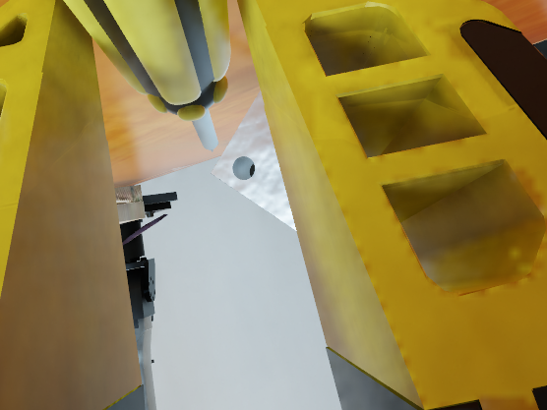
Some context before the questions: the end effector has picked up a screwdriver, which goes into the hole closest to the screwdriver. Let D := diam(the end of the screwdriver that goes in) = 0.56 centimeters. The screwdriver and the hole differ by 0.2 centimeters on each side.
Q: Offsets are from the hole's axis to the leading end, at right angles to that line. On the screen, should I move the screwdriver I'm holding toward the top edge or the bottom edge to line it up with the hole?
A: bottom
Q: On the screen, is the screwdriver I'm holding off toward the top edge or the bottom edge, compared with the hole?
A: top
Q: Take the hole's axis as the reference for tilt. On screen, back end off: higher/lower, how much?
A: Higher, 5.2°
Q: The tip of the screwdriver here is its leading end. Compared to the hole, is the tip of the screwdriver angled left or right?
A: Left.
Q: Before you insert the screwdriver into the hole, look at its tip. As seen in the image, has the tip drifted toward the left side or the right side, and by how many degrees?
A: The left side, 12.7 degrees
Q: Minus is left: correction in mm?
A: 4.5 mm
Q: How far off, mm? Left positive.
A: 4.5 mm
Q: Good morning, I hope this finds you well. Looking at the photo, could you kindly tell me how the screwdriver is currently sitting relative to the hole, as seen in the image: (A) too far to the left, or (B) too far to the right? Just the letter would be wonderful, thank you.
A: A
